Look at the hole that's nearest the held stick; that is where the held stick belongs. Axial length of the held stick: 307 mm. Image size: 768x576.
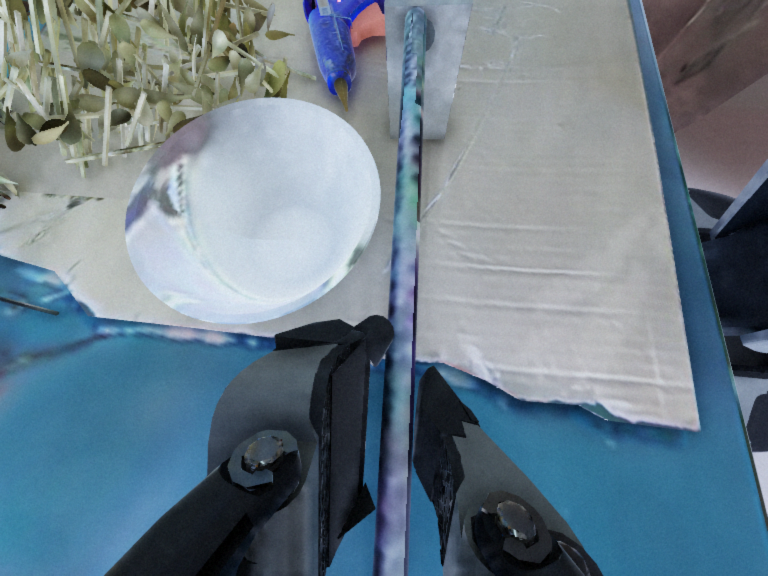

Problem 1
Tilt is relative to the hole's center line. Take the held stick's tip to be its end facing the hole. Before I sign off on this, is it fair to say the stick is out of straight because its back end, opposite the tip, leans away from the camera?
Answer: Yes
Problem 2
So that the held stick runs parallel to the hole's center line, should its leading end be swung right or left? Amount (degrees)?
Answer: Right, 0.6°
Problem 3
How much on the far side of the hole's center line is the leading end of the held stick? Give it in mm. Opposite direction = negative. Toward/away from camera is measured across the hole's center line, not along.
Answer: -7.6
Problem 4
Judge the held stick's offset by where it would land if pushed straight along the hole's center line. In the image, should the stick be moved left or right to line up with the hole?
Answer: Right
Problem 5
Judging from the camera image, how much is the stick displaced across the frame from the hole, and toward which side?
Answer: 2.4 mm toward the left
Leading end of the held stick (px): (415, 21)
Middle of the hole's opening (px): (419, 36)
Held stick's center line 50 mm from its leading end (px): (411, 111)
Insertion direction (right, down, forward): [0.07, -0.96, 0.25]
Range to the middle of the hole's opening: 17.8 cm
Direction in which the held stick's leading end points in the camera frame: [0.06, -0.98, 0.18]
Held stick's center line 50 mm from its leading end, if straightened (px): (410, 103)
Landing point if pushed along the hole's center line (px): (416, 16)
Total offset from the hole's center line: 8.0 mm
